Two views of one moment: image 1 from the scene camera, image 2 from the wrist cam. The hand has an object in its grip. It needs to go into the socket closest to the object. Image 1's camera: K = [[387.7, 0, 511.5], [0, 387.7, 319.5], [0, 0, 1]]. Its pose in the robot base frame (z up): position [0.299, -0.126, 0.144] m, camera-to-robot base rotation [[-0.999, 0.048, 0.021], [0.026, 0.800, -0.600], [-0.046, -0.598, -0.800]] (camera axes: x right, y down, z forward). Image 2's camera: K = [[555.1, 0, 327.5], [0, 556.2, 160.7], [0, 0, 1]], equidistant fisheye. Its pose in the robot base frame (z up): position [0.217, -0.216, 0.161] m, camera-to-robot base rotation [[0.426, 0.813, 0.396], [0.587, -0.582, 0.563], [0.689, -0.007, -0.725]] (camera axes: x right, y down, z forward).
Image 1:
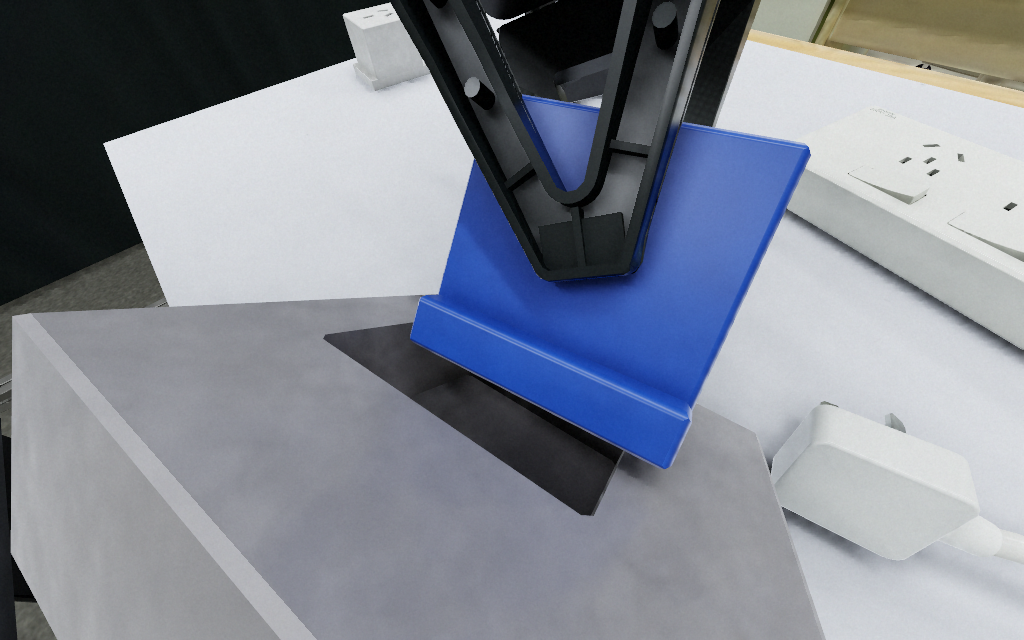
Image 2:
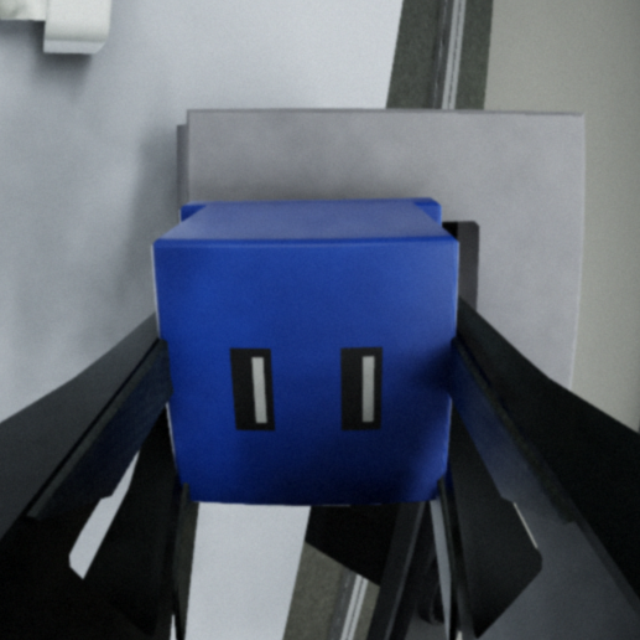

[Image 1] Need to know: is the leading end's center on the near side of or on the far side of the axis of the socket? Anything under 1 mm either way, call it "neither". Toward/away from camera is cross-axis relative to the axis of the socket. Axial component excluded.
far side
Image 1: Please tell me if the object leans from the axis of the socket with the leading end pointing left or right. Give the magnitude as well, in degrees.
right, 3°
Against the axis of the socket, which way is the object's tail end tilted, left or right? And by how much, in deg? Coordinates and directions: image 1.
left, 3°
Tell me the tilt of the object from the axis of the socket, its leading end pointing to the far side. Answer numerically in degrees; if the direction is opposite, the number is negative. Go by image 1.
-1
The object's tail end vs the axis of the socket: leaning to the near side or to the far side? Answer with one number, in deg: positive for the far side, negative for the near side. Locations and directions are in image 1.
+1
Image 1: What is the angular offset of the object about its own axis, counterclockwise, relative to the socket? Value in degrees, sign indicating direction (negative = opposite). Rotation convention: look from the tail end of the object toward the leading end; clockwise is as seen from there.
+1
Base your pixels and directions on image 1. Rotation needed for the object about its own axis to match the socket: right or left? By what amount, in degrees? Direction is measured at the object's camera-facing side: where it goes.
left, 1°
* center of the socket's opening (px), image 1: (519, 370)
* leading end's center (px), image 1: (569, 365)
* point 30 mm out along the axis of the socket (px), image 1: (577, 225)
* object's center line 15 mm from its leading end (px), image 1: (593, 299)
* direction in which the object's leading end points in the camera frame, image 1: [-0.29, 0.93, 0.24]
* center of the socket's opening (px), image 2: (357, 325)
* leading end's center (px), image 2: (312, 301)
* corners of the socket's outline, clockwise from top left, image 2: (233, 222), (479, 220), (469, 413), (239, 417)
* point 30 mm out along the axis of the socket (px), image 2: (368, 374)
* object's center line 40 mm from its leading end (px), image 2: (307, 379)
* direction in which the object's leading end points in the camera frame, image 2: [-0.01, -0.06, 1.00]
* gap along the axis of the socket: 2.5 mm
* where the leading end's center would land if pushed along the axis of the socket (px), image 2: (312, 298)
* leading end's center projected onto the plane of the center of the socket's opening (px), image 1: (565, 375)
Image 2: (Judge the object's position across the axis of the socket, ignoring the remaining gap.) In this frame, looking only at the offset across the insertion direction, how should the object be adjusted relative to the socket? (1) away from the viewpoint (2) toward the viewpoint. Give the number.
1
